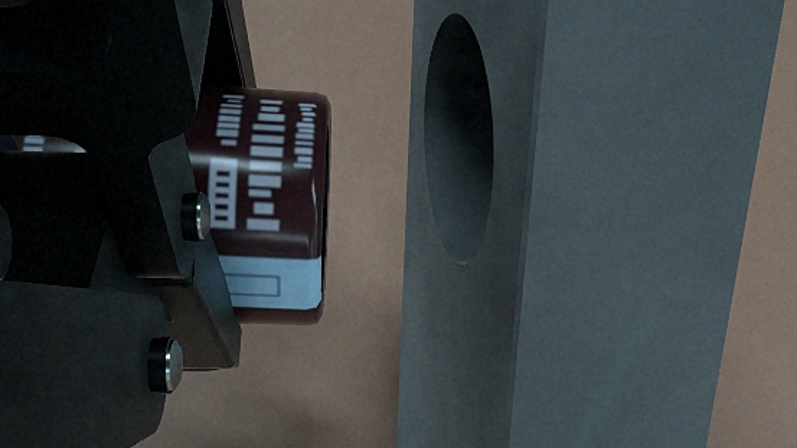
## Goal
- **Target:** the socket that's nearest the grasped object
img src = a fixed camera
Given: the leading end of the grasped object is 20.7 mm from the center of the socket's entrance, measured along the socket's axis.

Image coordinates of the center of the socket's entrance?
(455, 140)
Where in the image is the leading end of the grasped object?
(326, 211)
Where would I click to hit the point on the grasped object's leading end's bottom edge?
(321, 325)
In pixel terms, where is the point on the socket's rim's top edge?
(450, 14)
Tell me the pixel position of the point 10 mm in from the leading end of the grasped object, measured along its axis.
(251, 207)
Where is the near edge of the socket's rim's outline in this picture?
(493, 135)
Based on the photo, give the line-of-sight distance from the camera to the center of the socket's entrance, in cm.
17.1 cm
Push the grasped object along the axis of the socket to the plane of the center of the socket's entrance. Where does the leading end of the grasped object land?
(471, 204)
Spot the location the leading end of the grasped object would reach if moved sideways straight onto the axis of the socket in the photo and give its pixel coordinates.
(314, 144)
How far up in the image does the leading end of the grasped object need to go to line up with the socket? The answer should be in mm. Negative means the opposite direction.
9.2
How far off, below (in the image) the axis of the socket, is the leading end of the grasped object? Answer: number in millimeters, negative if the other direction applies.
9.2
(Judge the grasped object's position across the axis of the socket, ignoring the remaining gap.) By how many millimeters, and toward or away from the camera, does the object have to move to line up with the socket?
6.9 mm away from the camera.
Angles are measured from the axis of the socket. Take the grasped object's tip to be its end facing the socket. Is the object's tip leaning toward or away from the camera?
It's leaning toward the camera.
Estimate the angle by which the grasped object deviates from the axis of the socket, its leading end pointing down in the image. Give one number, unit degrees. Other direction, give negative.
5.3
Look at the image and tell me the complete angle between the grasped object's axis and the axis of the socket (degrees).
12.6°
